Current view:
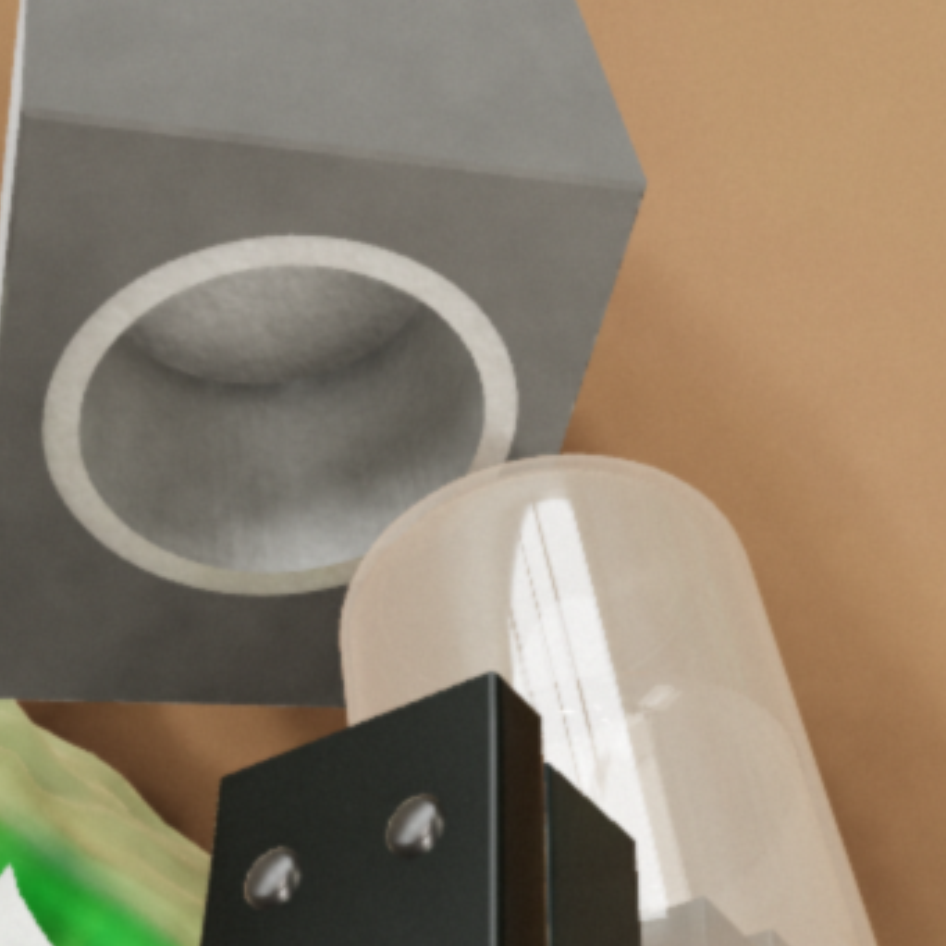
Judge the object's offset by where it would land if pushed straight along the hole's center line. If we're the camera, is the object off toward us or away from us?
toward us

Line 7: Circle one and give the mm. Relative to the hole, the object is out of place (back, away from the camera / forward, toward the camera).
Forward, toward the camera, 5.0 mm

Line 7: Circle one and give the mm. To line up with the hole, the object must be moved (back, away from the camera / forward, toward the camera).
Back, away from the camera, 5.0 mm

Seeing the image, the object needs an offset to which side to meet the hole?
The left

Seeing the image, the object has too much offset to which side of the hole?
The right

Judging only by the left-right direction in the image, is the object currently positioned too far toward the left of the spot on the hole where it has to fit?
No
